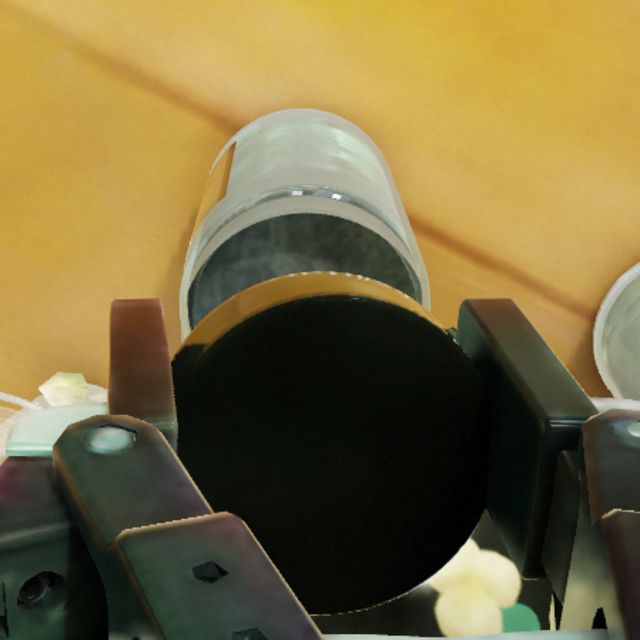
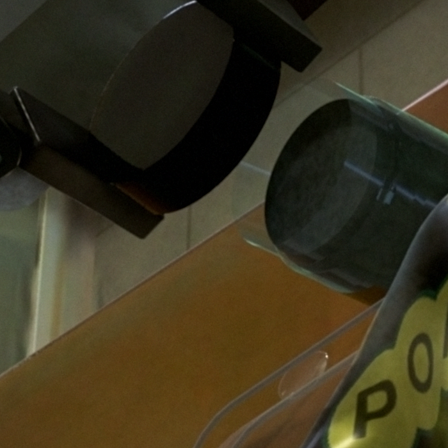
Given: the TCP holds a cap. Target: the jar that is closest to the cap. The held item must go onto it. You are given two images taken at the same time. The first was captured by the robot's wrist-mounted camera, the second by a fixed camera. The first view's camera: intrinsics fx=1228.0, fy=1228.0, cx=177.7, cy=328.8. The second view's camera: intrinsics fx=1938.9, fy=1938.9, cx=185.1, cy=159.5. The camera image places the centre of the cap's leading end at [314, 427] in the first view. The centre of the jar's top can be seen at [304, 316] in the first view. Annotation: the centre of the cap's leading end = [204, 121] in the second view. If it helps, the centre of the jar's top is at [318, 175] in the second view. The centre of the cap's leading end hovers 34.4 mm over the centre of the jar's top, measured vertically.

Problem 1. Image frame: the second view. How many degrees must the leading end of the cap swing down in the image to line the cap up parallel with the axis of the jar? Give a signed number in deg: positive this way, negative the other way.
-8.3
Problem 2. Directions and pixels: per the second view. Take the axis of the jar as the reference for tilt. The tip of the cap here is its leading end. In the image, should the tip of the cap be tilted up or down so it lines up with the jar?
up
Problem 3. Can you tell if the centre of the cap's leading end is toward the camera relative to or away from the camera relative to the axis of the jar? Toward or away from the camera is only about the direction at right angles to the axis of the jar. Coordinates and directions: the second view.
Toward
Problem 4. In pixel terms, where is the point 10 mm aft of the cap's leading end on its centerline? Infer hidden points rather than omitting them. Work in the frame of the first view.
[326, 454]
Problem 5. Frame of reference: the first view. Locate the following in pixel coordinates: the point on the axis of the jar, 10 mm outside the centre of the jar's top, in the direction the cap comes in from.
[305, 337]
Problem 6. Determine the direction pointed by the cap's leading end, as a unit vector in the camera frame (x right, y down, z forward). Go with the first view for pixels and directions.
[-0.05, -0.28, 0.96]
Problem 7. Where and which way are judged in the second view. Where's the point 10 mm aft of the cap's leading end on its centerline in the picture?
[169, 96]
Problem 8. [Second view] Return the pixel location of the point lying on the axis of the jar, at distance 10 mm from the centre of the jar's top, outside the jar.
[284, 158]
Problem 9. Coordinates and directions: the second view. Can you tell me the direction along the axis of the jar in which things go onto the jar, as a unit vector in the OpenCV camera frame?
[0.78, 0.37, 0.50]
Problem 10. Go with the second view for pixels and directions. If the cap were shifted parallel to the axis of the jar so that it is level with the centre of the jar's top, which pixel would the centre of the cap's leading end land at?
[328, 182]
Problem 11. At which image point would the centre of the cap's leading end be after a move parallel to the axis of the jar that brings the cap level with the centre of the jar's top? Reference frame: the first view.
[310, 341]
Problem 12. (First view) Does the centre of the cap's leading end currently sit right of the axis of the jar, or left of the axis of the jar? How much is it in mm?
Right, 0.8 mm
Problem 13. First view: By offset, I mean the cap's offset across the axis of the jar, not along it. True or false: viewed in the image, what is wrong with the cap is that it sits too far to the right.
True
